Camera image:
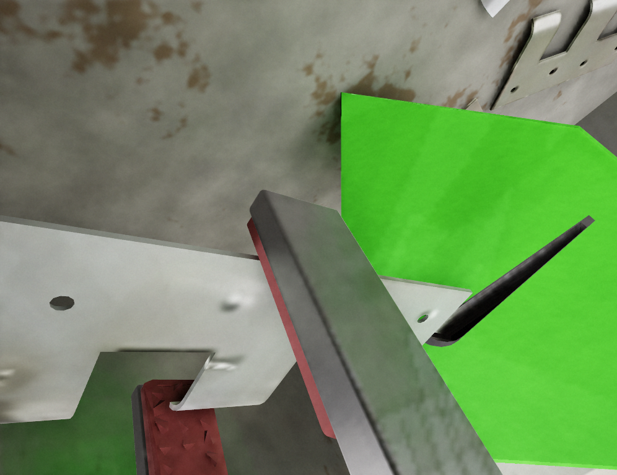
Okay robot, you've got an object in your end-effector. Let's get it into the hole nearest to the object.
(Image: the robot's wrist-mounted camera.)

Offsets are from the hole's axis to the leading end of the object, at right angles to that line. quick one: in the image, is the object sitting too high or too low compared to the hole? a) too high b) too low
b
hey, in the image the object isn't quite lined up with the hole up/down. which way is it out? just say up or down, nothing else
down
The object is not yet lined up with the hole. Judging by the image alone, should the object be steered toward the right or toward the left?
Toward the right
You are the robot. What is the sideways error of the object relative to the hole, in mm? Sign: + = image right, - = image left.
-26 mm
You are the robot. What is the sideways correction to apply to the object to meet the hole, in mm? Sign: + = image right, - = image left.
+26 mm
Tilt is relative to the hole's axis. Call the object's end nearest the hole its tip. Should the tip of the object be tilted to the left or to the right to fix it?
The tip should be tilted to the left.
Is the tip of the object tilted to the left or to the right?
The tip is tilted to the right.
